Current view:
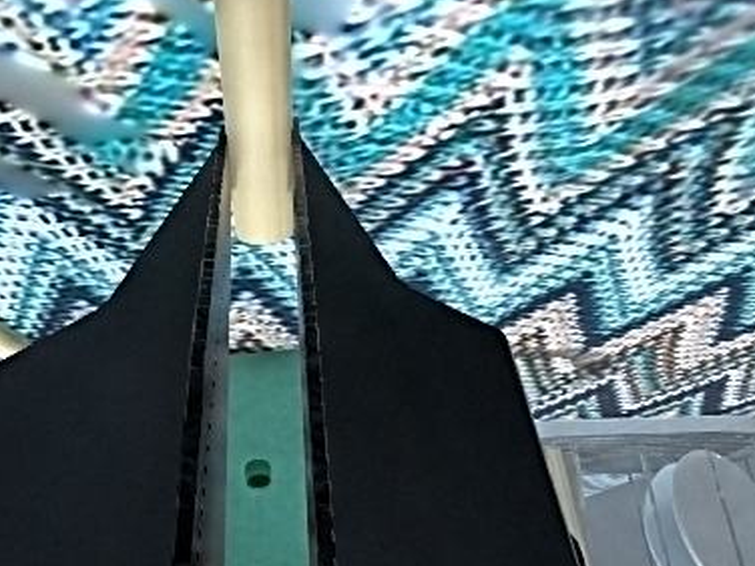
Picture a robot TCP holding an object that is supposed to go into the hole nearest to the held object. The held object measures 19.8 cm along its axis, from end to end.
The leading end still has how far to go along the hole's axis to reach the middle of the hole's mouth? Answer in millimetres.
Hard to tell from nearly end-on: about 145 to 170 mm. A side view would help.
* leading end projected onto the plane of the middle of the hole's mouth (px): (271, 498)
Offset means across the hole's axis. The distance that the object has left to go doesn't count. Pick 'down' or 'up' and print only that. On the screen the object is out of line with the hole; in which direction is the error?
down
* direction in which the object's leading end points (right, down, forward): [-0.01, 0.74, 0.67]
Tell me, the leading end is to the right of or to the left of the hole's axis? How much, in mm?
right, 4 mm
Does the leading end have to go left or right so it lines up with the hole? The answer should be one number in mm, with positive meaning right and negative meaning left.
-4
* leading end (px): (264, 229)
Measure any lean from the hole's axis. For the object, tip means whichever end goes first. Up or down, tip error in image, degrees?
Down 16°
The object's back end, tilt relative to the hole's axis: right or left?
left
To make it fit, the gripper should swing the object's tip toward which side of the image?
Left
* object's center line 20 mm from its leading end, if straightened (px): (261, 120)
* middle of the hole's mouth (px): (258, 473)
